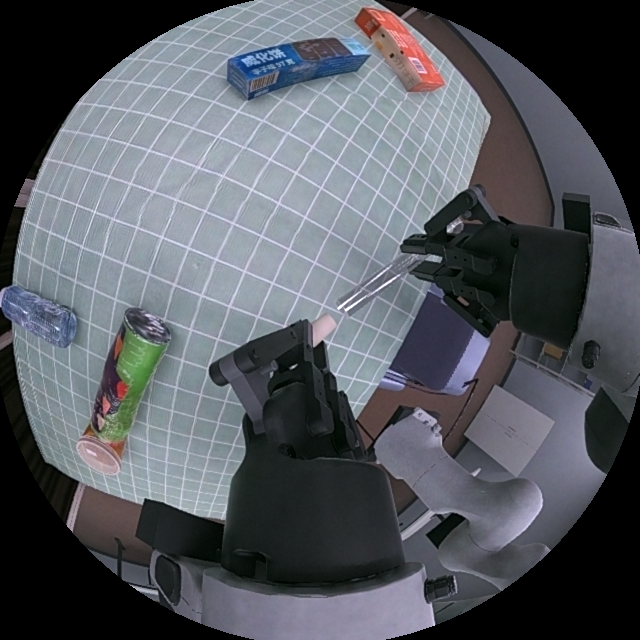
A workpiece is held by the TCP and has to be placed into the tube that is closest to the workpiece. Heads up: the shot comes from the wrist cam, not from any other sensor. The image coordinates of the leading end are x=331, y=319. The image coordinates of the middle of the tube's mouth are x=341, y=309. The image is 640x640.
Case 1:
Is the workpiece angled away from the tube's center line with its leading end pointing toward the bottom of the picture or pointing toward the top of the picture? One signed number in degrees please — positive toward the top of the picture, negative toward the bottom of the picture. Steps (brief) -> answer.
Leading end at x=331, y=319
20 mm back along its center line: x=313, y=333
If it were straight, that would be at x=313, y=332
The difference has a component of 1.0 px toward the bottom of the picture
At about 1.16 px/mm, that's 1.0 / 1.16 = 0.9 mm
Its tail end leans asin(0.9 / 20) = 3° that way, so its leading end points toward the top of the picture
=> 3

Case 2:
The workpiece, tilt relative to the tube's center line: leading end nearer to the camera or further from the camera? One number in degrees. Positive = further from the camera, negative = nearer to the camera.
-3
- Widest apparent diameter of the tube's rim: 19 px
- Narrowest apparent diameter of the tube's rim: 5 px
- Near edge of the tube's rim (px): x=343, y=308
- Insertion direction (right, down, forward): [0.80, -0.58, 0.15]
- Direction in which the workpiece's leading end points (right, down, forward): [0.78, -0.62, 0.10]

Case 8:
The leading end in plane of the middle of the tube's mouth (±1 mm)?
No
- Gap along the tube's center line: 11.7 mm
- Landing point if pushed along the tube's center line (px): x=342, y=311
